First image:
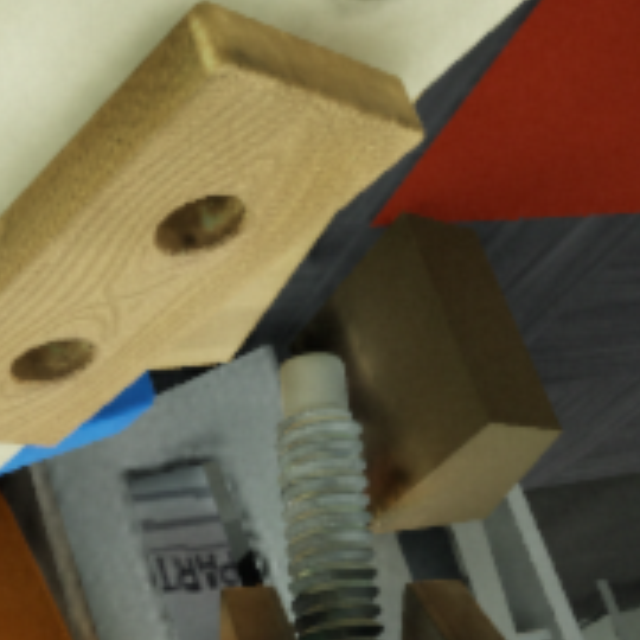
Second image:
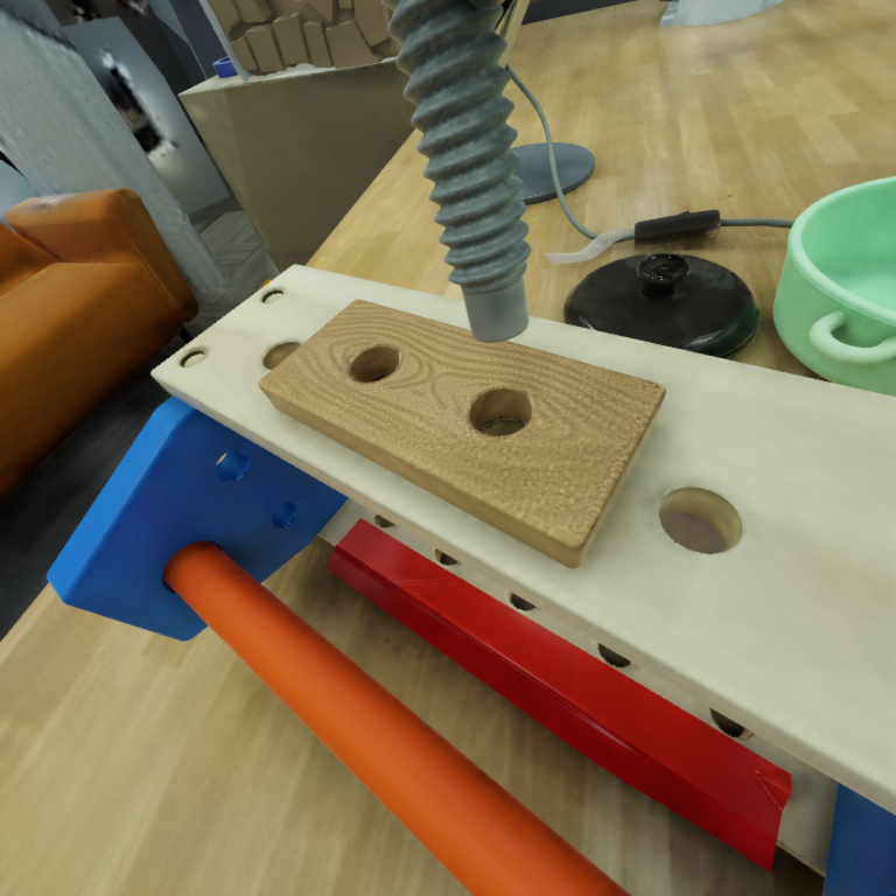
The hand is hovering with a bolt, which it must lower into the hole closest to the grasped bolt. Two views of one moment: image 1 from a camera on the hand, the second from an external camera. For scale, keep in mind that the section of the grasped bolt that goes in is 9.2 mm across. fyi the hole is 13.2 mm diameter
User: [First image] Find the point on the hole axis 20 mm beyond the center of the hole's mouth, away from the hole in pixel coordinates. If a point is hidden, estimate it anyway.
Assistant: (245, 349)

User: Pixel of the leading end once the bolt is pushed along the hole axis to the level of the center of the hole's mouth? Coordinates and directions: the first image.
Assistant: (252, 209)

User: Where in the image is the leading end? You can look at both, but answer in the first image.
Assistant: (311, 364)

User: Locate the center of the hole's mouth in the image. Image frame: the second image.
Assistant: (500, 409)

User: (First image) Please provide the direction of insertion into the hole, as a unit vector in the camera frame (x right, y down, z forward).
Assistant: [-0.27, -0.90, 0.34]

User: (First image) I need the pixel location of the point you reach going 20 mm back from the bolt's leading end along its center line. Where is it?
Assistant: (325, 507)

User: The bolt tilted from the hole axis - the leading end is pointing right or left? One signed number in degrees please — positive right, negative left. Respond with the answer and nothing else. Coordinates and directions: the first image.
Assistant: 13

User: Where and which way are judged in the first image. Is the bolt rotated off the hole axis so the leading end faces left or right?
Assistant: right

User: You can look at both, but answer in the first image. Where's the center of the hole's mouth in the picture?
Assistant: (201, 226)

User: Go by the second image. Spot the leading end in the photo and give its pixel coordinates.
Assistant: (500, 330)

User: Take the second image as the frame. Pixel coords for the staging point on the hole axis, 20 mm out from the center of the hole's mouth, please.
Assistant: (490, 330)

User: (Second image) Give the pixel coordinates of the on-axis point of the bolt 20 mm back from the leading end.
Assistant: (472, 172)

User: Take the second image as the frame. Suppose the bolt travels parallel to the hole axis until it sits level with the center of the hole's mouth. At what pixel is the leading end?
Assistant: (511, 436)

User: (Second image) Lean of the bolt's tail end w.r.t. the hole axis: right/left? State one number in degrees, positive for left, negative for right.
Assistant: 4

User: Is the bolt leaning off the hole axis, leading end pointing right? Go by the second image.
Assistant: yes

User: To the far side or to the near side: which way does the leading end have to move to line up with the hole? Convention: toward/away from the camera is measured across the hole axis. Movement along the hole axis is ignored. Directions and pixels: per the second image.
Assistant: far side

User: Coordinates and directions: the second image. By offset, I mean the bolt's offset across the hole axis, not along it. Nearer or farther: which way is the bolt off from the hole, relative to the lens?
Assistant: Nearer
